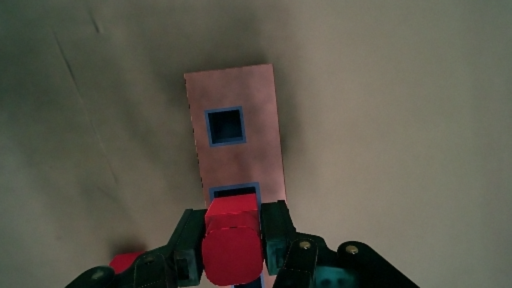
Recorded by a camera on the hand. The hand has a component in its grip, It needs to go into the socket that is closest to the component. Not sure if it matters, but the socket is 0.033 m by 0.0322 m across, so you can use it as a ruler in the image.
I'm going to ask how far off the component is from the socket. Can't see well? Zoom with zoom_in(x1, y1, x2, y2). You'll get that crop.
zoom_in(170, 130, 320, 280)
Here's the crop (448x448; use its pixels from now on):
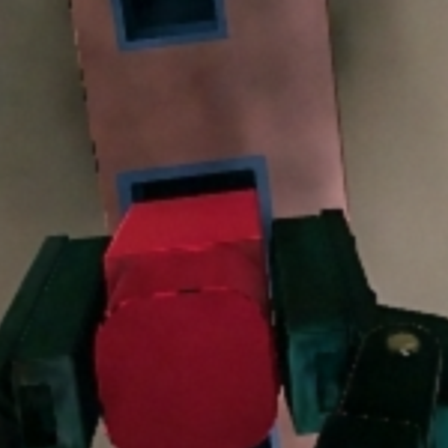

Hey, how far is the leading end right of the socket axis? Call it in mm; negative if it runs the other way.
0.8

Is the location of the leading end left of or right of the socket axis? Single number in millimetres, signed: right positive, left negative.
0.8

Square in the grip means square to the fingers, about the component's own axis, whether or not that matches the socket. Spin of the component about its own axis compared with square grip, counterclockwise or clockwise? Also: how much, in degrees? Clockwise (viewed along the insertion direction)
1° counterclockwise

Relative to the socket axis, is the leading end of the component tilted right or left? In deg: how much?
1° right

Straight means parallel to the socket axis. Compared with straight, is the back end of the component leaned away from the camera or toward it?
Toward the camera

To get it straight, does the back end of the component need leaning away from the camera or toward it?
Away from the camera

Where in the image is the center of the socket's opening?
(200, 235)

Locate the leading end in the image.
(201, 260)

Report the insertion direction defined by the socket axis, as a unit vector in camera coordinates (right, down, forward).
[-0.04, -0.18, 0.98]

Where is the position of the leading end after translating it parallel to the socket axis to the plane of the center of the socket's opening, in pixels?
(203, 236)

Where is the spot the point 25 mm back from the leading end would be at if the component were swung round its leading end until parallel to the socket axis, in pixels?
(197, 315)
